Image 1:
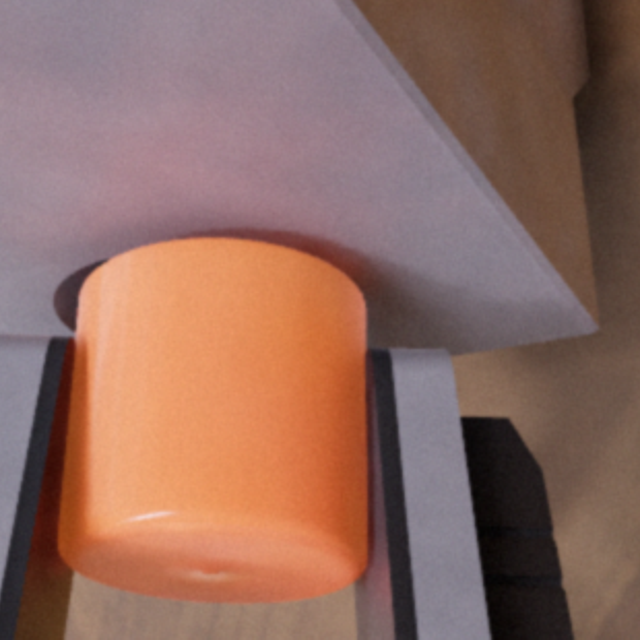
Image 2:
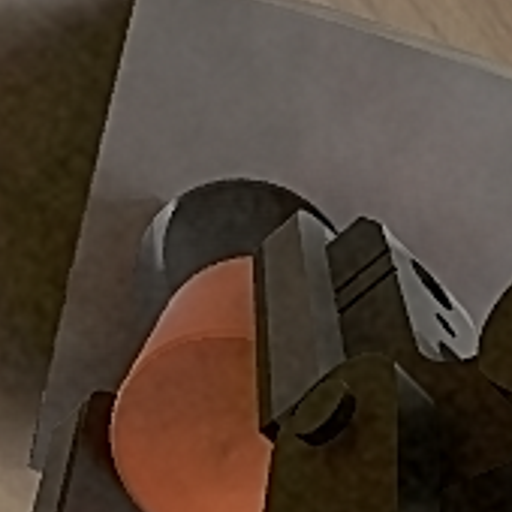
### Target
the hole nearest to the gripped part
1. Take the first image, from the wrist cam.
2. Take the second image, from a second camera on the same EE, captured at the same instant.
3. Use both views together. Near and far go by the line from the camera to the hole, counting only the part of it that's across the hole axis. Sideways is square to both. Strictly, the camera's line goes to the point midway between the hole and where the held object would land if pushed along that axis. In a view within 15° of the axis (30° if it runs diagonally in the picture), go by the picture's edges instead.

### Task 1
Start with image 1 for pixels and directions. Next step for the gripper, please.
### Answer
Tilt the gripped part's tail end 3° away from the camera, pivoting on its leading end. Shift the gripped part 3.0 mm left and 8.0 mm away from the camera. Then guide it straight in.
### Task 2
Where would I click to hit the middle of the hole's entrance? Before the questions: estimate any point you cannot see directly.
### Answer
(190, 314)
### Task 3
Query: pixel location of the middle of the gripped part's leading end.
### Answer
(221, 309)
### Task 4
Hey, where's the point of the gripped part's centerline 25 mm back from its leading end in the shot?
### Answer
(210, 572)
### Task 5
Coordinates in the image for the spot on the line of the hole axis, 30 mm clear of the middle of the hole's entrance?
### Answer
(173, 614)
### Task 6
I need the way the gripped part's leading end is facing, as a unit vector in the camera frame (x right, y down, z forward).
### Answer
[0.06, -0.87, 0.49]
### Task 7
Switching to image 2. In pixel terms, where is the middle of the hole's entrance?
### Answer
(243, 290)
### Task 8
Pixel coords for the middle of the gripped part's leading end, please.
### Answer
(262, 360)
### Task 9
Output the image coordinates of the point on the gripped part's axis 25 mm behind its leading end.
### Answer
(229, 453)
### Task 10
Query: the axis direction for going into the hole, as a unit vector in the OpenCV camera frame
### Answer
[0.25, -0.40, 0.88]
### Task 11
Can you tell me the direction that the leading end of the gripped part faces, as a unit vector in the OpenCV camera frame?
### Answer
[0.22, -0.44, 0.87]
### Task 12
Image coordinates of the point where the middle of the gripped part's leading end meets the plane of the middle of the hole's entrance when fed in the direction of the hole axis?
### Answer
(266, 352)
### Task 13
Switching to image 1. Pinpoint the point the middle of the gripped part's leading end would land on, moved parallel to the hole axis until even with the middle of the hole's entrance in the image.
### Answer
(222, 282)
